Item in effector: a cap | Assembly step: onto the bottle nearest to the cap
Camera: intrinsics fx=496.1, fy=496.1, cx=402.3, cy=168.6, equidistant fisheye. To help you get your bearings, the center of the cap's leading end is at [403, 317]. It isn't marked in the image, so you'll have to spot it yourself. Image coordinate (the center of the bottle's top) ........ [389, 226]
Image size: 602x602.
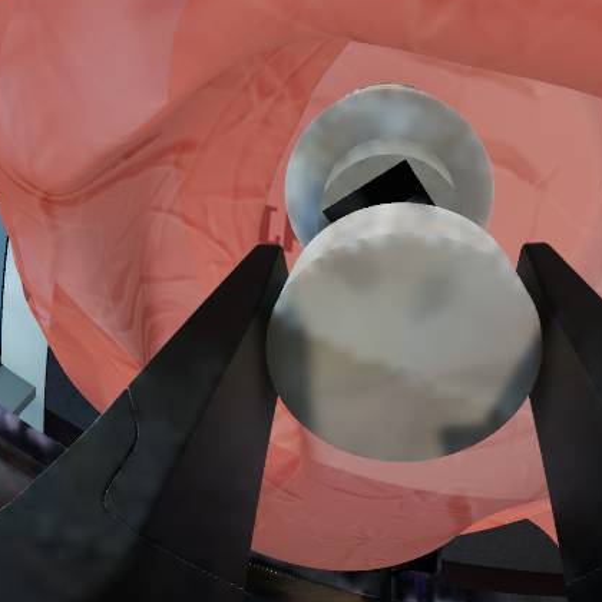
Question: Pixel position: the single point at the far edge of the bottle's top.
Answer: [392, 292]

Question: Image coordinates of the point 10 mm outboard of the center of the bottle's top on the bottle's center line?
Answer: [389, 241]

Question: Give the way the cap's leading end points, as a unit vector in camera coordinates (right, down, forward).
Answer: [-0.02, -0.20, 0.98]

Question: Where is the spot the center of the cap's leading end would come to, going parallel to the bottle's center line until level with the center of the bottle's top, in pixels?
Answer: [399, 255]

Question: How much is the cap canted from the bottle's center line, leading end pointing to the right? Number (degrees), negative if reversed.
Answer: 0.4

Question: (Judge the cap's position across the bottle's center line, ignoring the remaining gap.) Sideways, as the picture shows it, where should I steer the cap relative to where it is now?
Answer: Further left

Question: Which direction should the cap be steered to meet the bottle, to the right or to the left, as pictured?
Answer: It should be steered to the left.

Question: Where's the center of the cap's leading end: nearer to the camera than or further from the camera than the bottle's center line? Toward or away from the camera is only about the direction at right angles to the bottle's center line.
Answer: Further

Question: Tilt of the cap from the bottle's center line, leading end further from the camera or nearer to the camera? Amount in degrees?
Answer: 0.0°
